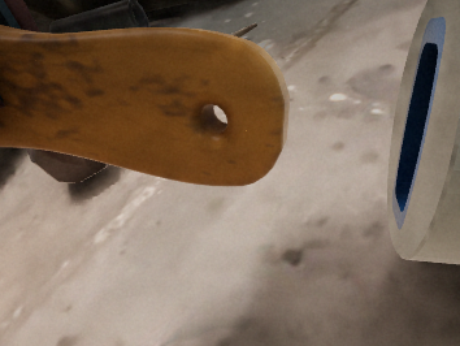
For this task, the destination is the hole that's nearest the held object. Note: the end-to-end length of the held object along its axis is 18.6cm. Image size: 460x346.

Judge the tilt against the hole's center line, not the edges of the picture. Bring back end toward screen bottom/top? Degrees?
Toward screen bottom, 2.7°
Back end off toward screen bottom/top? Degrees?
Toward screen top, 2.7°
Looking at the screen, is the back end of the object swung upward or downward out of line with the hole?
upward
